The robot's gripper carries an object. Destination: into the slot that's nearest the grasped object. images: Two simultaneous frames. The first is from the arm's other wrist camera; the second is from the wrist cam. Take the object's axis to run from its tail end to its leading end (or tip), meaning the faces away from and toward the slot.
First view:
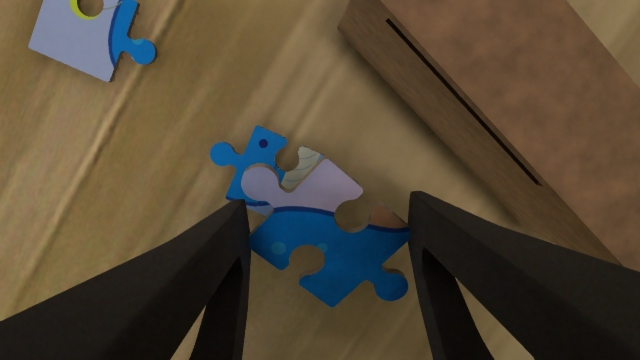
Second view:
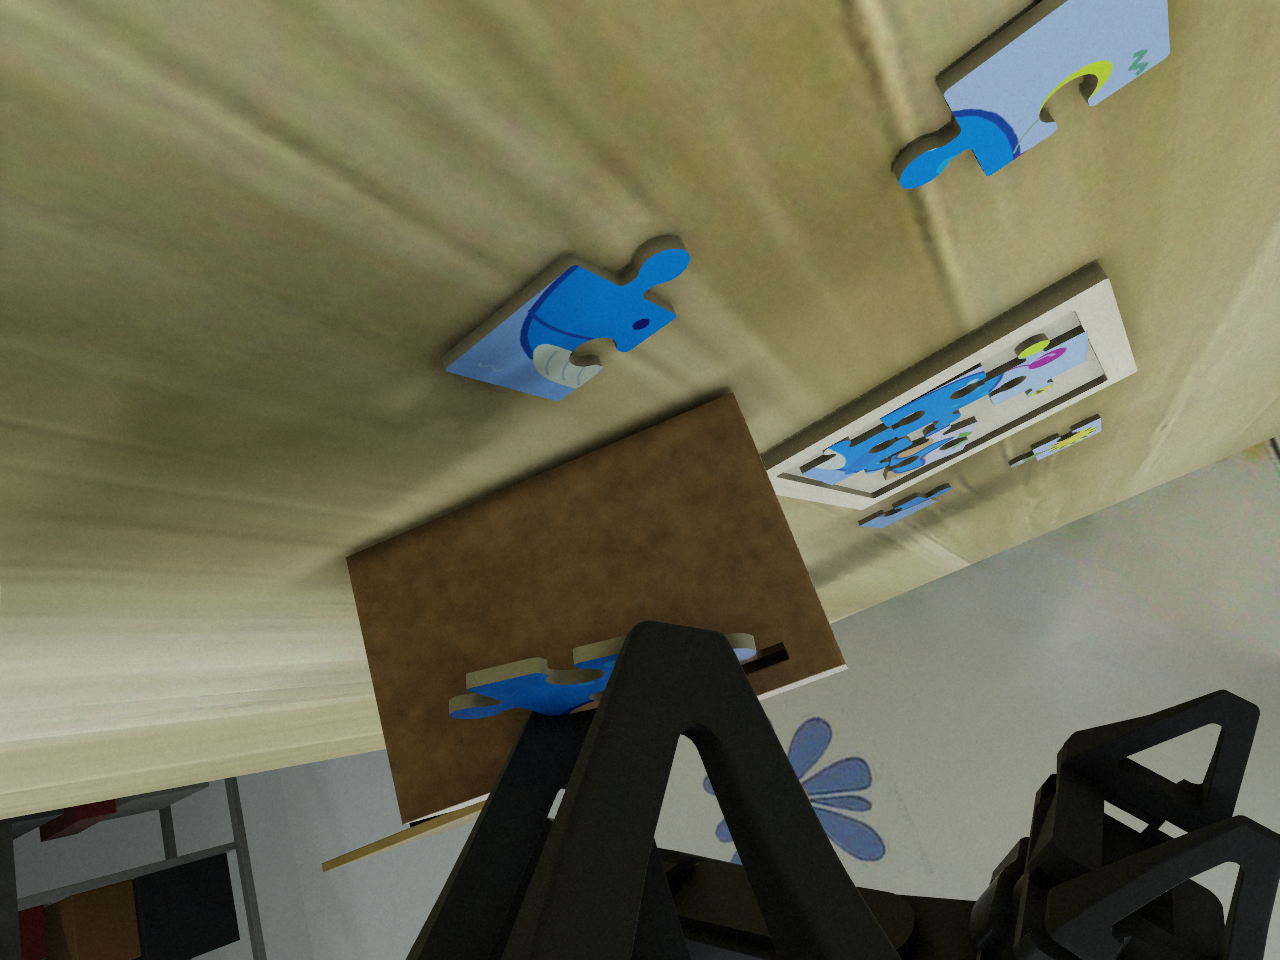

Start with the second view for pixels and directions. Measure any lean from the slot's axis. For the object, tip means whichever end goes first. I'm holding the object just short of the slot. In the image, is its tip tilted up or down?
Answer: Down
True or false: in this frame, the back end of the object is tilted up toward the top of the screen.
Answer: True
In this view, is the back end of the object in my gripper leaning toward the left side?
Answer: Yes
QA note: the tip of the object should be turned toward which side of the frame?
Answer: Left
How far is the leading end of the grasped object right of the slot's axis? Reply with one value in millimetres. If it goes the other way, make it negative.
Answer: 0.6
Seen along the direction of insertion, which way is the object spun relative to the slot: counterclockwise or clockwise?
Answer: It's spun clockwise.
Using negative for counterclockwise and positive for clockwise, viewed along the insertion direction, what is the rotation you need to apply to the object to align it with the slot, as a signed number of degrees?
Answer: -8°
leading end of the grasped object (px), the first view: (372, 194)
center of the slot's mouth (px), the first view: (466, 105)
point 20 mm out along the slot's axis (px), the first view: (404, 166)
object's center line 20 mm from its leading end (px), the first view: (316, 248)
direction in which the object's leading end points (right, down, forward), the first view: [0.67, -0.69, -0.27]
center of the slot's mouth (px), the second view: (665, 694)
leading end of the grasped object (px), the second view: (629, 694)
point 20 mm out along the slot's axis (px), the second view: (641, 694)
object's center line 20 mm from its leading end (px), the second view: (583, 673)
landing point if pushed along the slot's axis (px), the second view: (668, 694)
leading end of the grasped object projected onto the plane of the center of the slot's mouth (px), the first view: (465, 104)
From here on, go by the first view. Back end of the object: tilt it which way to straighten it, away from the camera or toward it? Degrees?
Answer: Toward the camera, 10°
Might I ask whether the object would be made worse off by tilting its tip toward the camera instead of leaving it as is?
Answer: Yes
